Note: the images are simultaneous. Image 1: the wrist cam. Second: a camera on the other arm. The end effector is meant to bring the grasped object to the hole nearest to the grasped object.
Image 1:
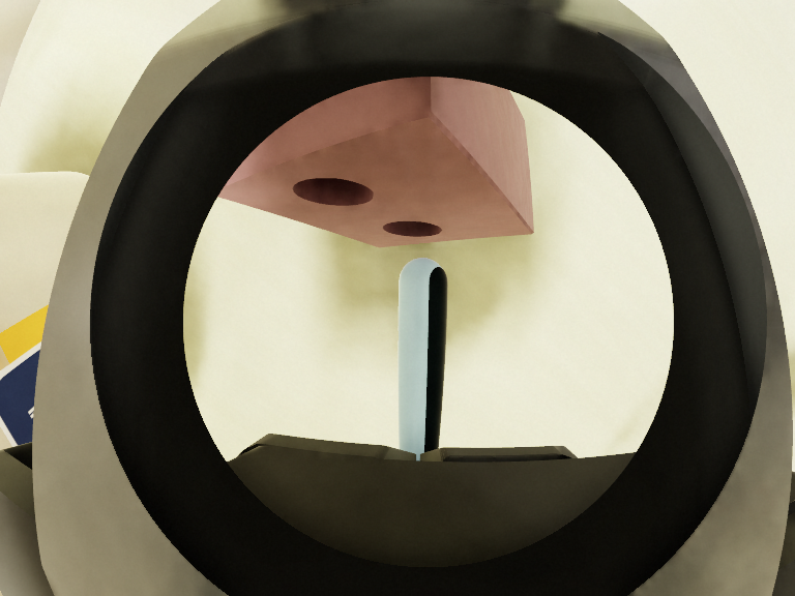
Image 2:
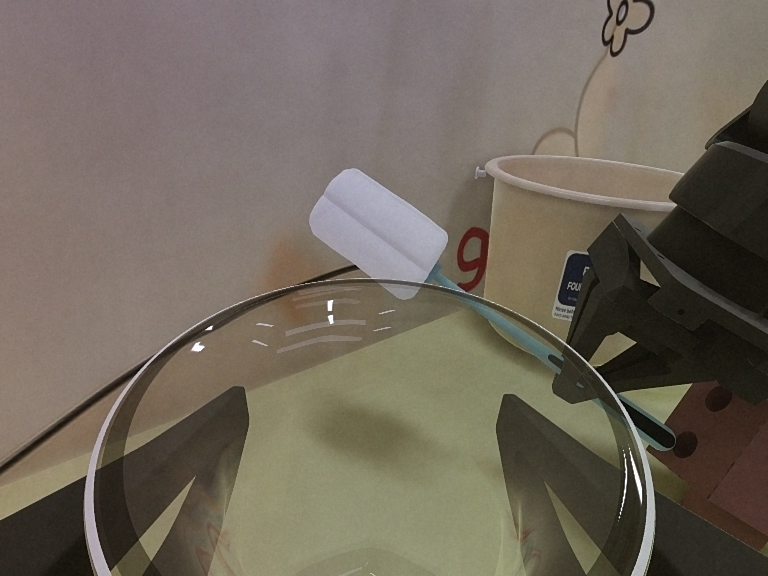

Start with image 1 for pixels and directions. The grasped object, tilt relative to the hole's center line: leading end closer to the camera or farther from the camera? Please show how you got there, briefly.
Leading end at (423,258)
50 mm back along its center line: (416,434)
If it were straight, that would be at (419,431)
The difference has a component of 3.9 px closer to the camera
At about 0.98 px/mm, that's 3.9 / 0.98 = 4.0 mm
Its rear end leans asin(4.0 / 50) = 5° that way, so its leading end points farther from the camera
Answer: farther
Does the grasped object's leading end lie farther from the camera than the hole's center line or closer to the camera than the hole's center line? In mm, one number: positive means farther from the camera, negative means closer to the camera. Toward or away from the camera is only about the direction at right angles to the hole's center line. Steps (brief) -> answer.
Image 1: leading end at (423,258), hole at (412,229)
Image 2: leading end at (670,444), hole at (684,444)
Let g be the gap along the axis, d the offset away from image 1's camera, and s the offset to the right in image 1
s ≈ 3.3 mm
In image 1 it looks 8.3 mm out along the axis: 0.97 g + 0.26 d = 8.3
In image 2 it looks 4.3 mm across the axis (down is positive): 0.86 d + 0.51 s = 4.3
Solving: g = 7.7 mm, d = 3.0 mm
Answer: 3.0
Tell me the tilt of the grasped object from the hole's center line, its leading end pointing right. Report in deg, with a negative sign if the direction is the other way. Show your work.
Leading end at (423,258)
50 mm back along its center line: (416,434)
If it were straight, that would be at (419,431)
The difference has a component of 2.9 px left
At about 3.52 px/mm, that's 2.9 / 3.52 = 0.8 mm
Its rear end leans asin(0.8 / 50) = 1° that way, so its leading end points right
Answer: 1
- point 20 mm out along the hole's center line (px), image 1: (411,299)
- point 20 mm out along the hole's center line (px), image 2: (655,427)
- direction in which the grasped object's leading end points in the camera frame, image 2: [0.81, 0.58, 0.00]
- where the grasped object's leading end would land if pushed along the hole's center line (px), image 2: (682,451)
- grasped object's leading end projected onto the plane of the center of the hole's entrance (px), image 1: (424,232)
